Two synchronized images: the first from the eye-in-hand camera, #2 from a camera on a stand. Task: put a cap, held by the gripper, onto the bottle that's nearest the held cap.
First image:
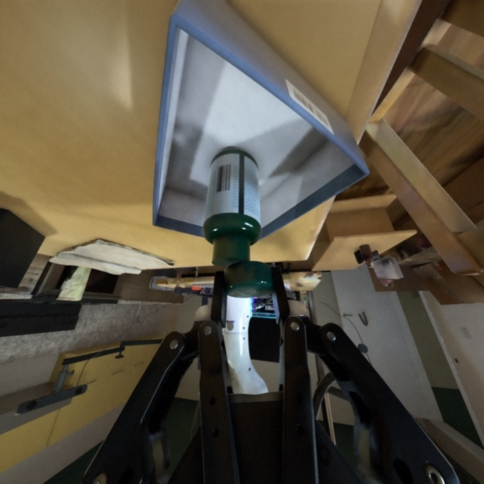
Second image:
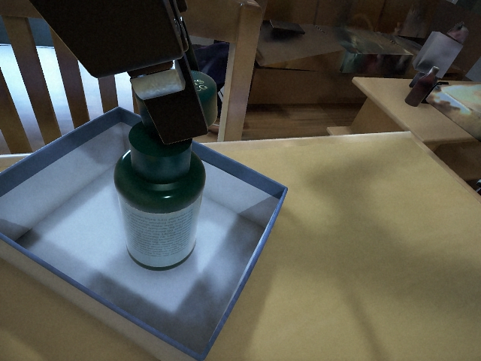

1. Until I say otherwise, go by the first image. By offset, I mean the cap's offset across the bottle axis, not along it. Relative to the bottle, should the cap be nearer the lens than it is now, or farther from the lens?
Nearer

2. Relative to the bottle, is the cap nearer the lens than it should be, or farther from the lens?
Farther

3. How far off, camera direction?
8 mm too far from the camera.

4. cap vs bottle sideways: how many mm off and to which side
14 mm, right

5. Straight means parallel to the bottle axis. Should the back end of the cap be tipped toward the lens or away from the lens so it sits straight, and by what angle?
Away from the lens, 10°

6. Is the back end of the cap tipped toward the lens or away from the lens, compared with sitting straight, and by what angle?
Toward the lens, 10°

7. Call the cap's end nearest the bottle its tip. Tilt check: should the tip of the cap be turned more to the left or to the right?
right

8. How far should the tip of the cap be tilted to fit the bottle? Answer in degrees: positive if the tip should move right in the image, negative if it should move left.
+3°
